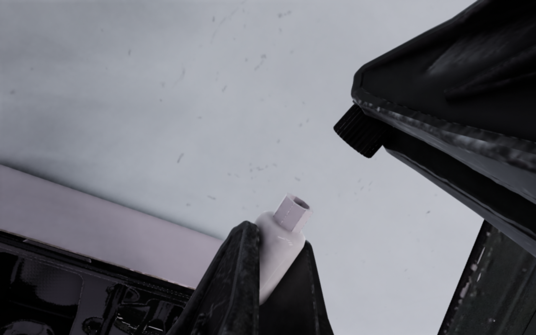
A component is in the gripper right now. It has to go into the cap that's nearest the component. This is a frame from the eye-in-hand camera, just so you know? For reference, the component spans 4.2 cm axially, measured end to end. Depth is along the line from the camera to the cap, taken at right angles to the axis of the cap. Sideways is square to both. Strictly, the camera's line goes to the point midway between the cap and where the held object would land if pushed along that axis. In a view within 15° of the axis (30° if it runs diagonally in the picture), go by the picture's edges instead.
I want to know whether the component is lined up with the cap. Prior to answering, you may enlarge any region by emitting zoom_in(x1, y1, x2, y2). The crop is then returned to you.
zoom_in(190, 110, 370, 290)
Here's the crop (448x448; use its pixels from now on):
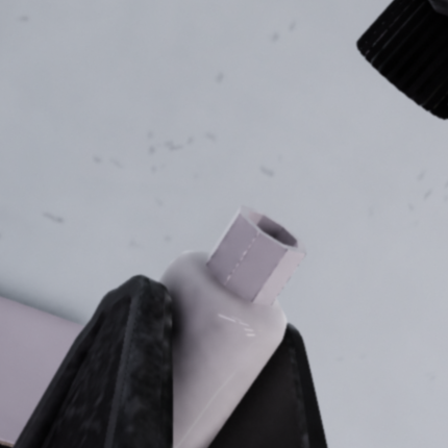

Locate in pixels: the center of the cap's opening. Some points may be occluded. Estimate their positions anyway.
(400, 81)

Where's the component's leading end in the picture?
(273, 229)

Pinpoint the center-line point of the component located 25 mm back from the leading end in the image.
(184, 361)

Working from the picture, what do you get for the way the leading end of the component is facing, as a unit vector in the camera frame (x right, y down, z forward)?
[0.51, -0.83, -0.21]

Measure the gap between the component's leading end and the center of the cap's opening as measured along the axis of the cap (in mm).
27.7 mm

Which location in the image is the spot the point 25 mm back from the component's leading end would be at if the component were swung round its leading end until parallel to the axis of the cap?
(173, 340)

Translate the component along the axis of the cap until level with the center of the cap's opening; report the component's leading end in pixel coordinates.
(403, 84)

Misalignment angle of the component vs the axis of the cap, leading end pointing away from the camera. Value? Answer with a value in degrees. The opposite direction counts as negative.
6.5

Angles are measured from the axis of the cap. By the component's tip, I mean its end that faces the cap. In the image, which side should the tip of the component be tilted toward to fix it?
Right

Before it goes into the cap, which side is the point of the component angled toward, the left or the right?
It's angled toward the left.

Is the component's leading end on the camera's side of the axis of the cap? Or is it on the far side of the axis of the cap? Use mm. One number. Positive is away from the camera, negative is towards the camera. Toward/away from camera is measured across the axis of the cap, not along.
-0.3
